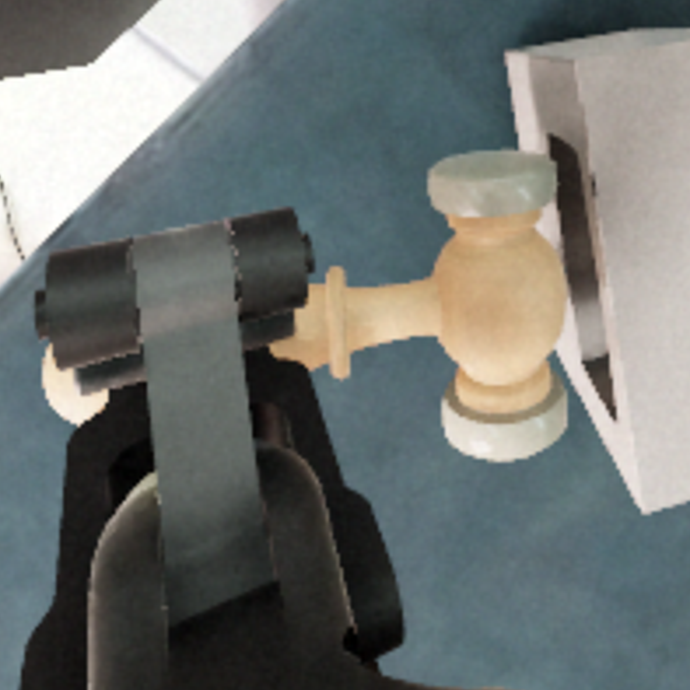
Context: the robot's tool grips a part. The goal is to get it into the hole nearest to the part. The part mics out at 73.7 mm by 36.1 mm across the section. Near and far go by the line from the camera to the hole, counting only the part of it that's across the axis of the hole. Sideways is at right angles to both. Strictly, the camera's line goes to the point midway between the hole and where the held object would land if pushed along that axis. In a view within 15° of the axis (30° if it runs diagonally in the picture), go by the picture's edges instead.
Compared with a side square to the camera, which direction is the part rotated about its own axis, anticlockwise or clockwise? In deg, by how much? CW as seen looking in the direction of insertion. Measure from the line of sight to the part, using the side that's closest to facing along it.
23 degrees clockwise

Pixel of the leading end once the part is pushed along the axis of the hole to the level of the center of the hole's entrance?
[583, 279]

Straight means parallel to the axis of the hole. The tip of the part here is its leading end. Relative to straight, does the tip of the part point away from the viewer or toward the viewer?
away

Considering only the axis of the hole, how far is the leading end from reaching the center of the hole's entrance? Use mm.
5.9 mm

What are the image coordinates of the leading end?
[563, 284]

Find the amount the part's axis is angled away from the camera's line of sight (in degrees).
73

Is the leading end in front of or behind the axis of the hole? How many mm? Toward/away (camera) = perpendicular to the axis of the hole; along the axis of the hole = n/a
Hard to tell from this view: probably between 6.0 mm in front and 14.0 mm behind. I'd look again from closer, or from another side.

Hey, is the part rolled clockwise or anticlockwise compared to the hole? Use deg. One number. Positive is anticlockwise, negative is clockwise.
-1

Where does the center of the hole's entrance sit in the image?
[579, 269]

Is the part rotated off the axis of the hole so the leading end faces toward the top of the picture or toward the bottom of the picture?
Down

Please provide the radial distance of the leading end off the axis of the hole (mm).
3.3
